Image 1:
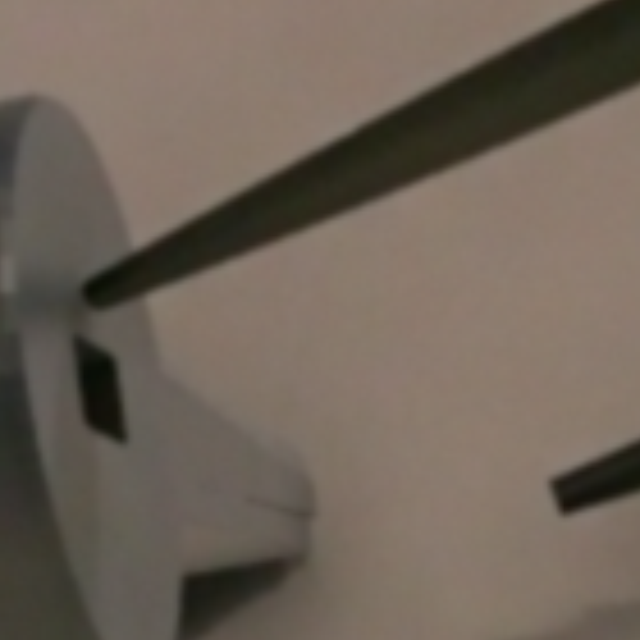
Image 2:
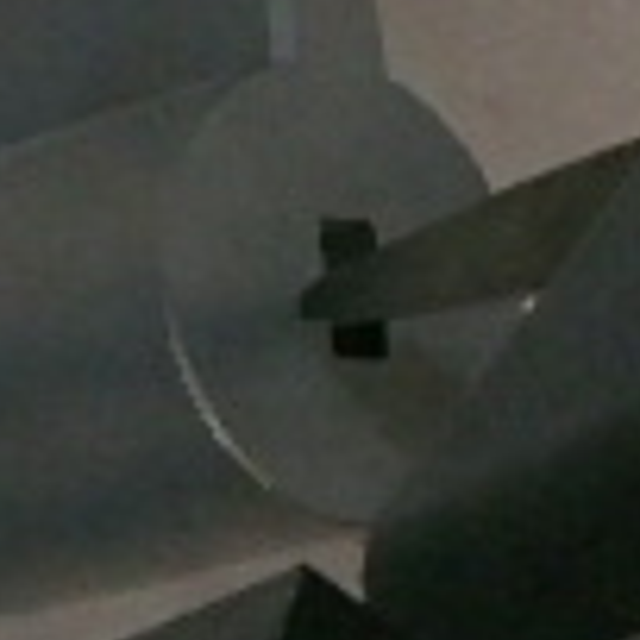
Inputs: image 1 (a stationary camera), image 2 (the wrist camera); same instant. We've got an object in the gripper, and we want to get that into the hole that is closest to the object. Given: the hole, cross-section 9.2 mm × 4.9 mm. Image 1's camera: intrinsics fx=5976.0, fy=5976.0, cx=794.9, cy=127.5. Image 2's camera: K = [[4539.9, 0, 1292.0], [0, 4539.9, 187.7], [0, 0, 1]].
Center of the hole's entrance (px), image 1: (100, 390)
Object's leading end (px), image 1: (87, 299)
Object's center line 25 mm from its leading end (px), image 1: (531, 86)
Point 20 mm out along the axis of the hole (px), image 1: (487, 321)
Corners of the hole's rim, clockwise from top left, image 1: (70, 330), (116, 355), (129, 448), (83, 426)
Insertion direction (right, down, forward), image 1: [-0.98, 0.18, 0.10]
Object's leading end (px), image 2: (306, 306)
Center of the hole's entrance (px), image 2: (353, 288)
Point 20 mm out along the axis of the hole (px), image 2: (581, 223)
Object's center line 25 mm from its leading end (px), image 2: (510, 245)
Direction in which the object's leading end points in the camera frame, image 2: [-0.64, 0.16, 0.75]
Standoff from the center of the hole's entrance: 0 mm
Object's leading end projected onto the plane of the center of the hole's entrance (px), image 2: (302, 307)
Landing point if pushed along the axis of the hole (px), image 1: (81, 300)
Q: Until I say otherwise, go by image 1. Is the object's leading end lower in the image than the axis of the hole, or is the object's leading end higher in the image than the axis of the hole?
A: Higher
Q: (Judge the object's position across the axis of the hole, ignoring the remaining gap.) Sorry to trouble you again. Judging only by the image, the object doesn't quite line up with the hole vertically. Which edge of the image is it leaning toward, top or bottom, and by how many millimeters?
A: Top, 5 mm
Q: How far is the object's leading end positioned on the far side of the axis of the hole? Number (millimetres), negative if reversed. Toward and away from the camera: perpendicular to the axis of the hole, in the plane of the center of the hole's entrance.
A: -1
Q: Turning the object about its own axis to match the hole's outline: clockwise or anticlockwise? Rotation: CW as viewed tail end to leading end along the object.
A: Anticlockwise
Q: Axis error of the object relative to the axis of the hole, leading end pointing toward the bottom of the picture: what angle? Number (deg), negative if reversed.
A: 15
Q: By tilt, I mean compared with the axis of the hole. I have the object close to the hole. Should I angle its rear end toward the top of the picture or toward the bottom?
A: Bottom
